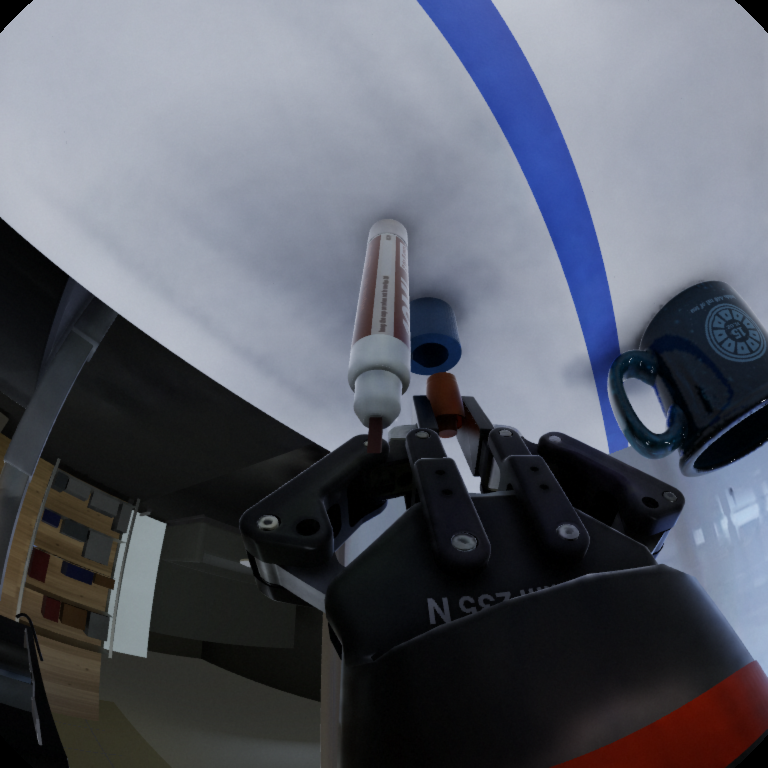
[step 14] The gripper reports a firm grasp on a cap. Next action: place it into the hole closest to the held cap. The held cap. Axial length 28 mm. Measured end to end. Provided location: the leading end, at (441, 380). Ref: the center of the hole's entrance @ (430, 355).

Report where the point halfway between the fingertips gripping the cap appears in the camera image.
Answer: (442, 415)
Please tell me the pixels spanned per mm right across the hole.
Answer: 1.9
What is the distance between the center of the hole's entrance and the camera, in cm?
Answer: 18.5 cm
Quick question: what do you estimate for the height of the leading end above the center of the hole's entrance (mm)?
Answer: 17 mm
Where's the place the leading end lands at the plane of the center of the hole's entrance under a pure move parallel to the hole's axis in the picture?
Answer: (438, 354)
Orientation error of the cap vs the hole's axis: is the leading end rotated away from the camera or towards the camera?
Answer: towards
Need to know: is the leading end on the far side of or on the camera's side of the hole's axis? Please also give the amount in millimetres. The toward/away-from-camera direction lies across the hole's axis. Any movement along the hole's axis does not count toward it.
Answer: 0 mm
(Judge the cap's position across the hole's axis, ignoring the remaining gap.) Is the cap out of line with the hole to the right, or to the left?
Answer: right
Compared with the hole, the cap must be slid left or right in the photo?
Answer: Left
